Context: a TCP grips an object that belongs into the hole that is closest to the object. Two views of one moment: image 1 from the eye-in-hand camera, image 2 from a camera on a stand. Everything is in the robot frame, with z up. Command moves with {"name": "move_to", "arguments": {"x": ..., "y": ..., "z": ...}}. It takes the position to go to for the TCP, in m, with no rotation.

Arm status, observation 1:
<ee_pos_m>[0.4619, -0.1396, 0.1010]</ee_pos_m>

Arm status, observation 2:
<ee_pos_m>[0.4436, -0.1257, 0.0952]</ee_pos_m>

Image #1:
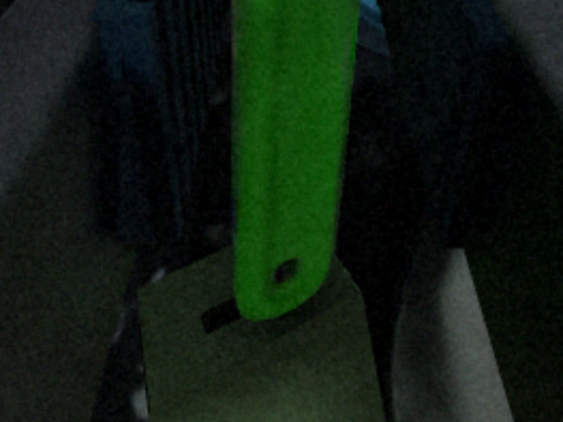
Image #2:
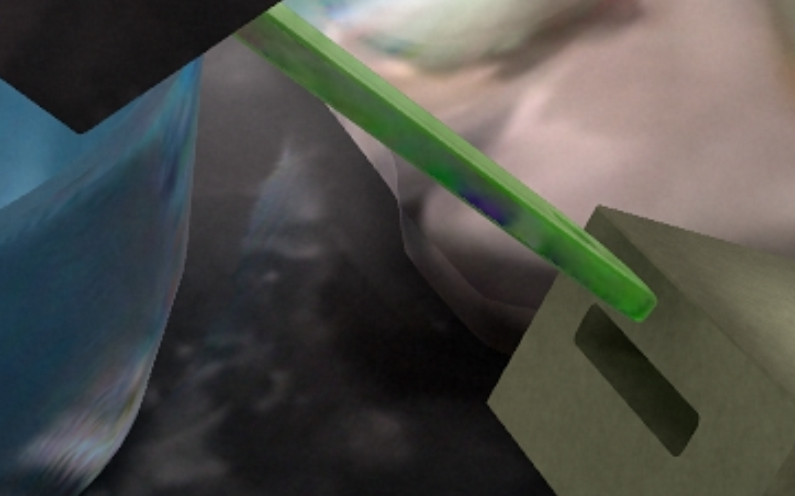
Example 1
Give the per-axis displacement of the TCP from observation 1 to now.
[-0.0183, 0.0139, -0.0058]
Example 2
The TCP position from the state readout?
[0.4436, -0.1257, 0.0952]
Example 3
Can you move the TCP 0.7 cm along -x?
{"name": "move_to", "arguments": {"x": 0.4366, "y": -0.1257, "z": 0.0952}}
